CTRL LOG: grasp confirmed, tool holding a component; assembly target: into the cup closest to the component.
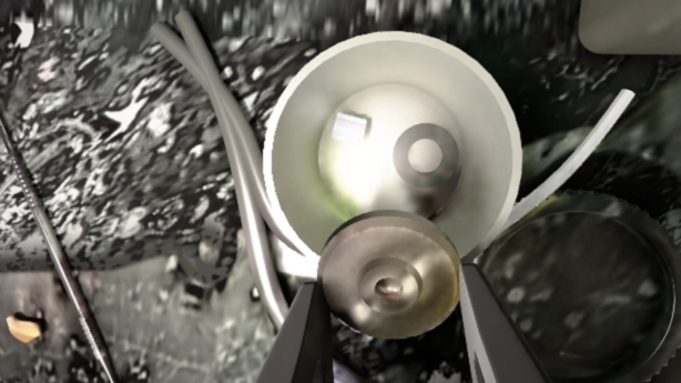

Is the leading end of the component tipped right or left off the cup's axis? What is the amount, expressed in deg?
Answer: left, 1 degree

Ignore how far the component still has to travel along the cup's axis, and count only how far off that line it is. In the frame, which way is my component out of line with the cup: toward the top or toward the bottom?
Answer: bottom

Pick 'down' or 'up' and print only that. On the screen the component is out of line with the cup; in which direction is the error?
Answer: down

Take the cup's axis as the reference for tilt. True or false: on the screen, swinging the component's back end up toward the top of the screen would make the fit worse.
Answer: False

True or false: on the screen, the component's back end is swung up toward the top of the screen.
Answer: False

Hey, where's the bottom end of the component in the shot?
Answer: [388, 270]

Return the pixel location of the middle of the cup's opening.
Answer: [387, 163]

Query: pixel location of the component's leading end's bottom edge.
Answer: [387, 326]

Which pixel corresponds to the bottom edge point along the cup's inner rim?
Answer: [386, 281]

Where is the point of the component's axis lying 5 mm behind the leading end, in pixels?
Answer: [388, 284]

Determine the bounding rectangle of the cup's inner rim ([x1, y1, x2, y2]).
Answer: [271, 40, 512, 280]

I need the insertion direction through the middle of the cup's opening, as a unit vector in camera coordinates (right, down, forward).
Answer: [0.12, -0.09, 0.99]

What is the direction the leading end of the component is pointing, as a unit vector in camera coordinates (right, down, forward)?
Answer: [0.10, -0.37, 0.92]

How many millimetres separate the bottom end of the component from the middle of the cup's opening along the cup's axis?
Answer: Unclear when looking along the axis: roughly 0 to 9 mm. A look from the side would settle it.

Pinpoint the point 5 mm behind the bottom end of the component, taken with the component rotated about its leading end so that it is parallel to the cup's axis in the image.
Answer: [388, 277]

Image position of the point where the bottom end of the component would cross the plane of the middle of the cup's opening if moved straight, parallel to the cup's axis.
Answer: [388, 262]

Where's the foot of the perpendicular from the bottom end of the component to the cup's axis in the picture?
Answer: [387, 164]
